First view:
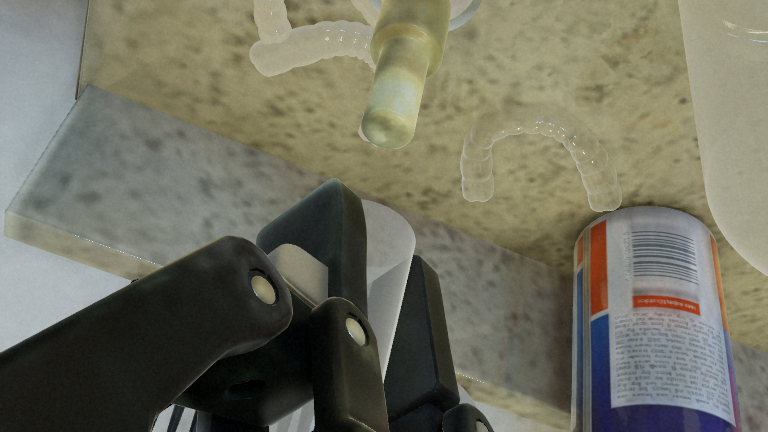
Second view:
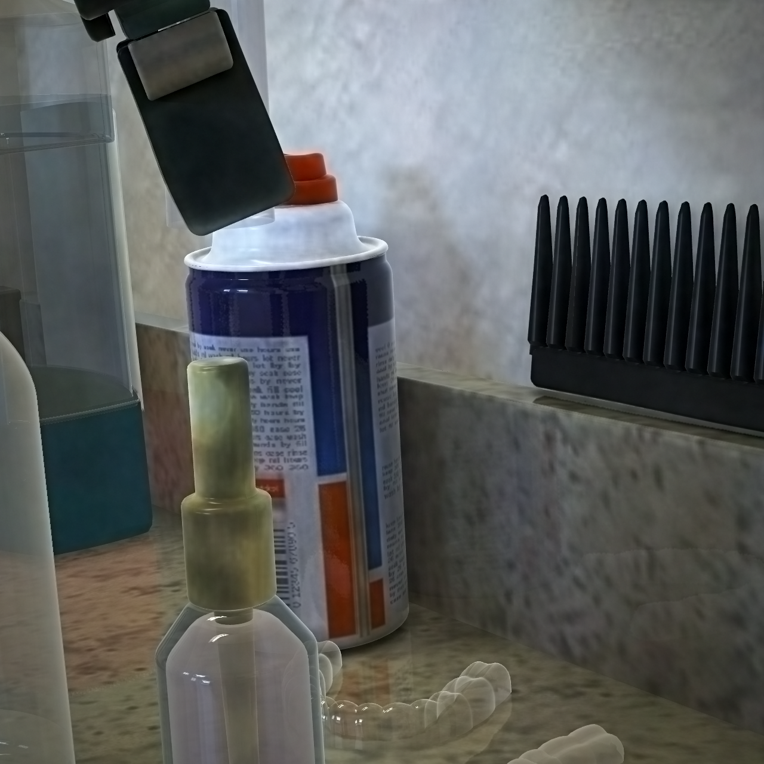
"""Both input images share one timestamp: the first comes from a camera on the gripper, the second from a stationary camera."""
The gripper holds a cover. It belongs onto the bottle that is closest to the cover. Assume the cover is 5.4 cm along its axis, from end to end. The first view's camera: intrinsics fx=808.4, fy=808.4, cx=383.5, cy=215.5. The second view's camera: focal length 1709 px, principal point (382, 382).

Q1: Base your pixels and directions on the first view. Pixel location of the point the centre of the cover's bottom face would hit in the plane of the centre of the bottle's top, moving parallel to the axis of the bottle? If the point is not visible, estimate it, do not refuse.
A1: (385, 145)
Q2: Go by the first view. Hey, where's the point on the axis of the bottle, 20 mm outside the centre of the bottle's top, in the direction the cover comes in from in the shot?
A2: (371, 196)
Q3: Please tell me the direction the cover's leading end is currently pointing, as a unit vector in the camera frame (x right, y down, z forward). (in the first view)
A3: [0.18, -0.74, 0.65]
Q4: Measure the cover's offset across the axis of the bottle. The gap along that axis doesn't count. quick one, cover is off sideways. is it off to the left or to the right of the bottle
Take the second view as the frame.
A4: to the right
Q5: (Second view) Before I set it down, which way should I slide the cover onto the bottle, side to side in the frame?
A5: Left
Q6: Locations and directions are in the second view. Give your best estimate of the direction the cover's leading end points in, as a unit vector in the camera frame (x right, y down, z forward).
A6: [0.04, 0.98, 0.21]
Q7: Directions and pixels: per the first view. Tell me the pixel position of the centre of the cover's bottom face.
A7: (364, 234)
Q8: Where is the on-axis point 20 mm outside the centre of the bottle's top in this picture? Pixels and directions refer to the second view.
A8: (209, 259)
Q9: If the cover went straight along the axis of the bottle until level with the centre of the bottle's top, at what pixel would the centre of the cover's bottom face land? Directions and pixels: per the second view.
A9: (231, 357)
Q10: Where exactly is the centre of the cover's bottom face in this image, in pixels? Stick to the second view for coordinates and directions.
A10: (221, 222)
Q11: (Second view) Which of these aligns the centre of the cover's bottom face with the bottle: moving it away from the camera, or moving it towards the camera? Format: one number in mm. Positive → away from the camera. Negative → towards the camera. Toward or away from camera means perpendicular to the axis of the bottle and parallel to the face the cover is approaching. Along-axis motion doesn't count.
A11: -3.3
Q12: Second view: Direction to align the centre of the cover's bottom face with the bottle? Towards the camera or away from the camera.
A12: towards
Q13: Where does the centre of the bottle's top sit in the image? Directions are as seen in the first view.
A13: (386, 131)
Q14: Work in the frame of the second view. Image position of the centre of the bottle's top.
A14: (217, 361)
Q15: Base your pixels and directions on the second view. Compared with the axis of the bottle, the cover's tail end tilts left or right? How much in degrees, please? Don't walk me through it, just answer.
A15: 1° right
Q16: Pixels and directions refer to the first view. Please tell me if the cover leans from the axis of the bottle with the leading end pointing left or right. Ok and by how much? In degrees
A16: 1° right
